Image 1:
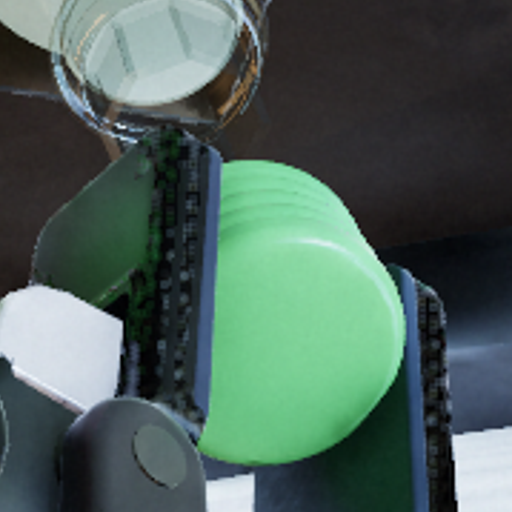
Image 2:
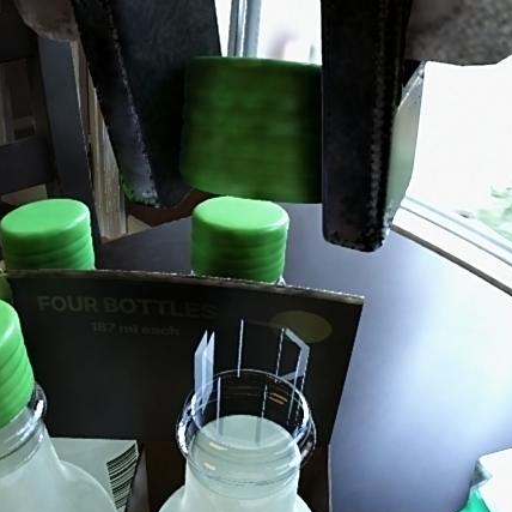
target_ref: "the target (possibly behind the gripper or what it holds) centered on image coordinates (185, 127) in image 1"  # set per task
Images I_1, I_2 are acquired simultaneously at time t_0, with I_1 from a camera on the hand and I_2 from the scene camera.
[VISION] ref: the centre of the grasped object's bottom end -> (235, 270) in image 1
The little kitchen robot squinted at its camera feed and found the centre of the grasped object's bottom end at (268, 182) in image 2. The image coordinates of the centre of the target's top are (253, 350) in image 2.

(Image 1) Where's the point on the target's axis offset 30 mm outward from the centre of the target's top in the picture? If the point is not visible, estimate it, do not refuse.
(233, 269)
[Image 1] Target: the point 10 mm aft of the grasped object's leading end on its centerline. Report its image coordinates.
(259, 317)
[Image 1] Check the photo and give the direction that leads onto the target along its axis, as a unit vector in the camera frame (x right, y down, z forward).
[-0.14, -0.49, 0.86]
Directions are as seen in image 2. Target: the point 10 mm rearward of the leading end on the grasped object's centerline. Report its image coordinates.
(275, 115)
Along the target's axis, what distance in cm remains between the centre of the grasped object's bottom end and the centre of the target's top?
3.07 cm
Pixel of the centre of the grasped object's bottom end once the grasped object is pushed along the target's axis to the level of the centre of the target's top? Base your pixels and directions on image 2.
(253, 349)
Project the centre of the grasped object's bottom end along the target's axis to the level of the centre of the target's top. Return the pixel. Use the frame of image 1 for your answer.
(186, 124)
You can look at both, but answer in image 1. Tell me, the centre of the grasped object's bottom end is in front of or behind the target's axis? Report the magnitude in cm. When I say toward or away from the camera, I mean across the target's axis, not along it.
In front, 0.03 cm
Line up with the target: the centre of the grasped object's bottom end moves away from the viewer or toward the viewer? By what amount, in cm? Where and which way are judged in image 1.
Away, 0.03 cm
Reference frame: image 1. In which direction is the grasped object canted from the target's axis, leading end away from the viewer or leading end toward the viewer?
Away
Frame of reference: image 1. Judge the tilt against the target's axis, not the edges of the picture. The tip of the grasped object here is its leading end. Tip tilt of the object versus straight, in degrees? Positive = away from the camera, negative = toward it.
+6°
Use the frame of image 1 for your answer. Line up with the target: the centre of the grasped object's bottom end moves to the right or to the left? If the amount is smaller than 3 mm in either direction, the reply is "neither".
neither
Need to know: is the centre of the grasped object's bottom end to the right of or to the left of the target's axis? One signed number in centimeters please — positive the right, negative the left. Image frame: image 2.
0.00
